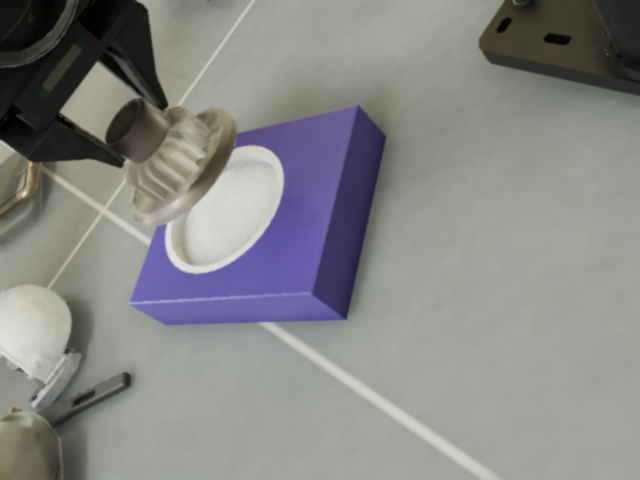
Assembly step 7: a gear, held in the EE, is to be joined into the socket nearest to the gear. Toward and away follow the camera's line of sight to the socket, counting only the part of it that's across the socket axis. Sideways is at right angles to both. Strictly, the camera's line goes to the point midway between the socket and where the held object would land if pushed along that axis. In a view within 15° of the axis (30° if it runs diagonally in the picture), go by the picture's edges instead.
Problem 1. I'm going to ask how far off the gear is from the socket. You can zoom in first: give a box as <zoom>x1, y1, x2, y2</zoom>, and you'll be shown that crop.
<zoom>100, 60, 370, 330</zoom>
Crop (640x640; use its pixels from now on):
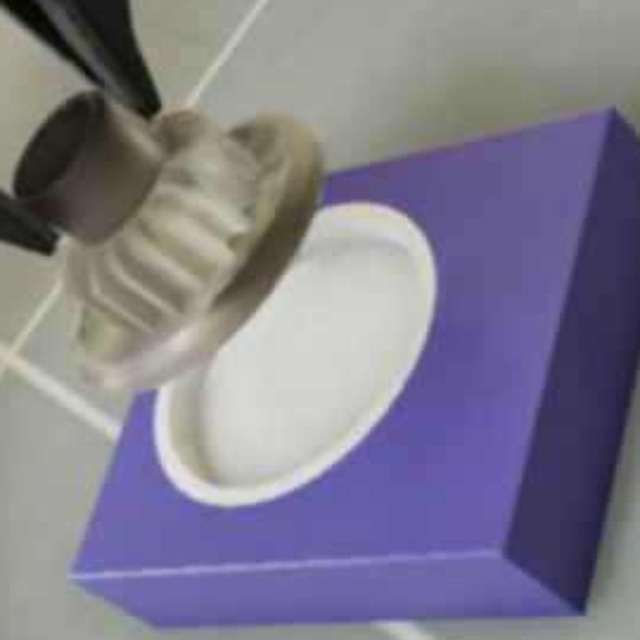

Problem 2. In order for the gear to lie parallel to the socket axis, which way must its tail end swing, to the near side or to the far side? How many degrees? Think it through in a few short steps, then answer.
Leading end at (205, 260)
30 mm back along its center line: (109, 184)
If it were straight, that would be at (115, 189)
The difference has a component of 9.2 px to the far side
At about 2.16 px/mm, that's 9.2 / 2.16 = 4.3 mm
Its tail end leans asin(4.3 / 30) = 8° that way, so its leading end points to the near side
Answer: Near side, 8 deg

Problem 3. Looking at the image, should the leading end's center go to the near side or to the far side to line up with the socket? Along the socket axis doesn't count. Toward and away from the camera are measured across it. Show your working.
Leading end at (205, 260), socket at (288, 349)
Gap along the axis ≈ 40.1 mm
Pushed straight in, it lands at (313, 345)
Its miss has a component of 16.7 px to the near side
Scale that way ≈ 2.33 px/mm
Offset = 16.7 / 2.33 = 7.2 mm
Answer: Far side
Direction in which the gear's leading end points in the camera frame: [0.63, 0.52, 0.58]
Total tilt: 8 deg
